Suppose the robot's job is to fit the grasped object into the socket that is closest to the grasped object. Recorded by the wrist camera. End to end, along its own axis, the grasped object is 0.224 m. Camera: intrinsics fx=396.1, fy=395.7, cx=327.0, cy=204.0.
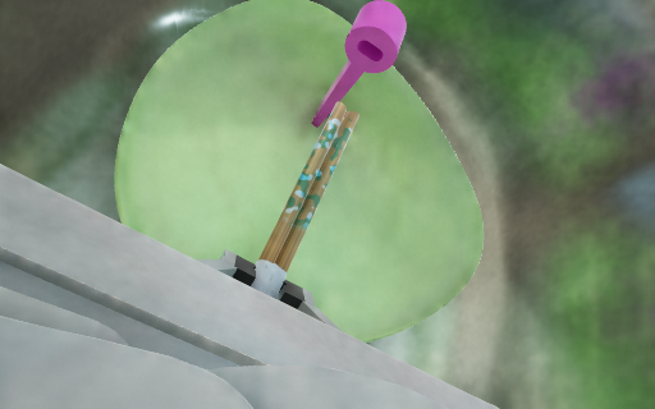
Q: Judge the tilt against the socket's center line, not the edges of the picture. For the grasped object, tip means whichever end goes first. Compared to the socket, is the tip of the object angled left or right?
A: Right.
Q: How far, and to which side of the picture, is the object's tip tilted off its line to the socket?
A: 2.4° to the right
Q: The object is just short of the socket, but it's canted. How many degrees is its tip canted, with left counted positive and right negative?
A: -2.4°
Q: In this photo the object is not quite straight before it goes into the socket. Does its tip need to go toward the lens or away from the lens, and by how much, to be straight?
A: Away from the lens, 9.1°
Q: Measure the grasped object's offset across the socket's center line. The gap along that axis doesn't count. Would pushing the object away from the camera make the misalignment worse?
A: Yes
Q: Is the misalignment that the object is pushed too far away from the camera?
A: Yes
